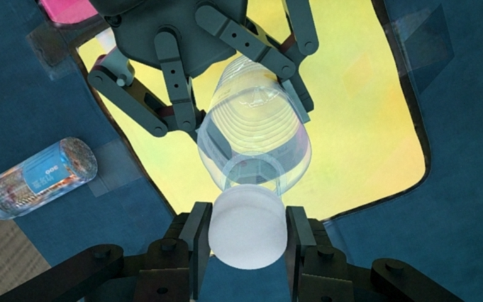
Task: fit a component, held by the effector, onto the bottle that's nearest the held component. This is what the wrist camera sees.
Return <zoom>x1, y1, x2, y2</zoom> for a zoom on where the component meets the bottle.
<zoom>180, 120, 320, 260</zoom>
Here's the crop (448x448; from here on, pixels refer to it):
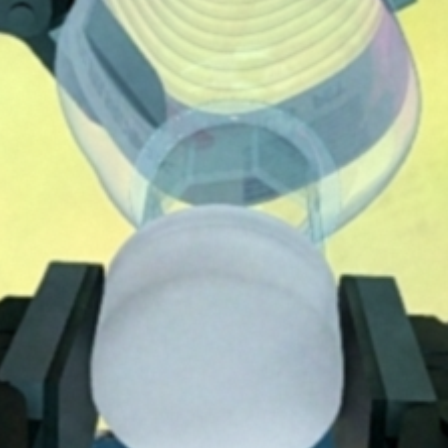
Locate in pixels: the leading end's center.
(220, 303)
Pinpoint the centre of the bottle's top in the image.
(234, 250)
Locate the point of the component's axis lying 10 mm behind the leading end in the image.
(217, 351)
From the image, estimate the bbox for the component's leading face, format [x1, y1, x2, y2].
[103, 203, 338, 393]
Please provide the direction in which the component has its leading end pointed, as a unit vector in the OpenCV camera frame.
[0.05, -0.47, 0.88]
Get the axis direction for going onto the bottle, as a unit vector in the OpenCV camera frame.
[0.05, -0.40, 0.92]
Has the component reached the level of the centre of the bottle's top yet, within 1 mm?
No
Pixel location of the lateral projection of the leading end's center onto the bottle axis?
(233, 276)
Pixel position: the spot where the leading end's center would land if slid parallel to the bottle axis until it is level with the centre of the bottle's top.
(221, 276)
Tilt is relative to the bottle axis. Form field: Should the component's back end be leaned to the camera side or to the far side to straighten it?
The back end should be leaned 5° to the camera side.
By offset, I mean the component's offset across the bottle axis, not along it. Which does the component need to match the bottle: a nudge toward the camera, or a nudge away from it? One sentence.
It needs a nudge toward the camera.
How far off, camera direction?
4.2 mm too far from the camera.
